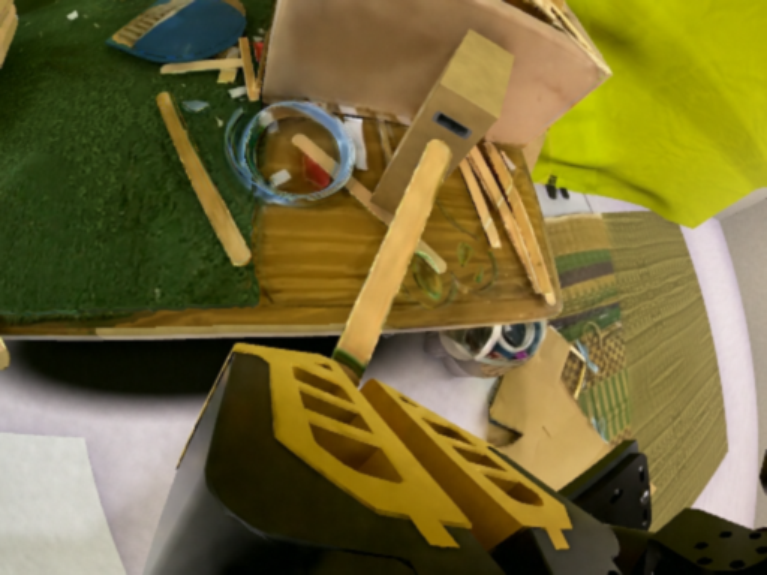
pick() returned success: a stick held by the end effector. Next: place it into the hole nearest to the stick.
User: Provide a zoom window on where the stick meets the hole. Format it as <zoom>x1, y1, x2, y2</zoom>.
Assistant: <zoom>370, 50, 560, 240</zoom>
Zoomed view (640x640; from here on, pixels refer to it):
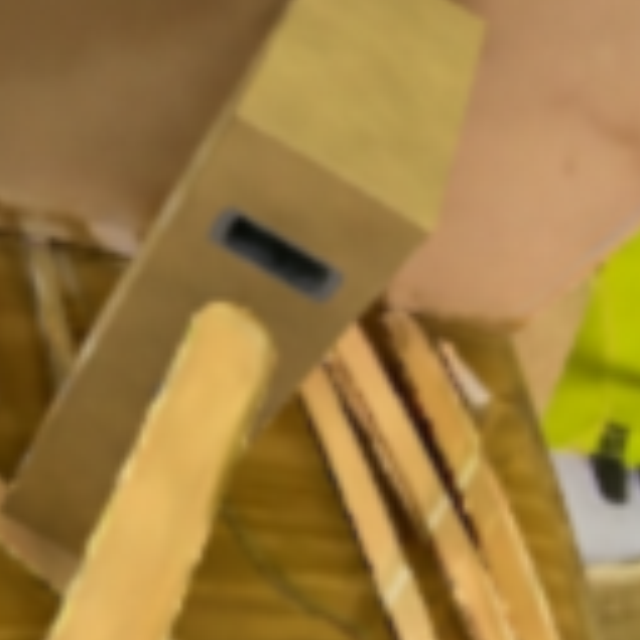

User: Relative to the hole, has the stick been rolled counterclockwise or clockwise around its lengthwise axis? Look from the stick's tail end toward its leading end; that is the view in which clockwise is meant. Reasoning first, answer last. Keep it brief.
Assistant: Across its leading end, its midline runs from [219, 294] to [274, 334]
Matched to the hole, that would run from [217, 297] to [276, 331]
So it's rolled about 9° clockwise
Answer: Clockwise

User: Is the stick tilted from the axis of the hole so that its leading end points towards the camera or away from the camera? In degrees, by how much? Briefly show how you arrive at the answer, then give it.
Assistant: Leading end at [247, 314]
30 mm back along its center line: [148, 543]
If it were straight, that would be at [158, 525]
The difference has a component of 21.8 px away from the camera
At about 6.8 px/mm, that's 21.8 / 6.8 = 3.2 mm
Its tail end leans asin(3.2 / 30) = 6° that way, so its leading end points towards the camera
Answer: Towards, 6°

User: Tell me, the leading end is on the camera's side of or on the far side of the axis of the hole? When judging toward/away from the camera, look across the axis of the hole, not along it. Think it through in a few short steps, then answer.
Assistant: Leading end at [247, 314], hole at [276, 255]
Gap along the axis ≈ 16.3 mm
Pushed straight in, it lands at [283, 226]
Its miss has a component of 29.8 px towards the camera
Scale that way ≈ 6.82 px/mm
Offset = 29.8 / 6.82 = 4.4 mm
Answer: Camera's side
